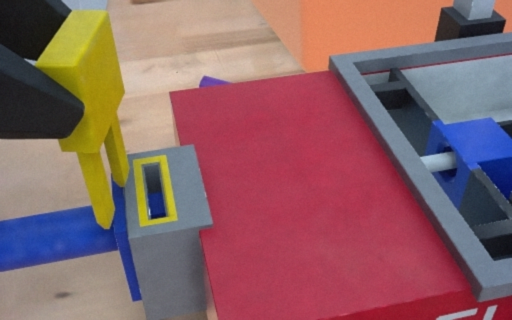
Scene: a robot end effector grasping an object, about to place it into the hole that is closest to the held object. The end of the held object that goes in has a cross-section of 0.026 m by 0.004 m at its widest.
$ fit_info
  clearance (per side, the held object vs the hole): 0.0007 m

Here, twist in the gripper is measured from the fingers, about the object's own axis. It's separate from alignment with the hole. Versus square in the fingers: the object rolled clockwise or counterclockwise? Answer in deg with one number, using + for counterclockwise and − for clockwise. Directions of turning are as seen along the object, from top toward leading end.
-13
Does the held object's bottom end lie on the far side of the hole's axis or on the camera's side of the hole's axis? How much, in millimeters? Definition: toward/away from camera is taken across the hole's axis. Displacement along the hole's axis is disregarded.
5.2 mm to the camera's side
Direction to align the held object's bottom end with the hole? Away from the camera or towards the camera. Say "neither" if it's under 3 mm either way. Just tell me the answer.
away
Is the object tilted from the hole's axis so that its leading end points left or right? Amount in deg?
1° right
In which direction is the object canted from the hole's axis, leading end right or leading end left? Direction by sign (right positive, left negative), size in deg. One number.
1
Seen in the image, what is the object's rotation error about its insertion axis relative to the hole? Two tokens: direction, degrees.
clockwise 17
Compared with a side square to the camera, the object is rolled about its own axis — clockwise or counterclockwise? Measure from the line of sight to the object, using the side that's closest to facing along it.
clockwise
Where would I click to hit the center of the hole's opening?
(153, 188)
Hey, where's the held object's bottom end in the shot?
(116, 202)
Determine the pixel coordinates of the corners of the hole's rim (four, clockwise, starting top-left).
(140, 163), (159, 160), (168, 215), (147, 219)
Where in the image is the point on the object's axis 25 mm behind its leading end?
(101, 143)
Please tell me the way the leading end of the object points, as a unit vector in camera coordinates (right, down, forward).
[0.03, 0.76, 0.65]
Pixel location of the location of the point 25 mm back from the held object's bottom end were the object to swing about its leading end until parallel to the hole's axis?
(102, 142)
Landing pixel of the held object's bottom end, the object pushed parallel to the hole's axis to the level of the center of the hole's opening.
(117, 206)
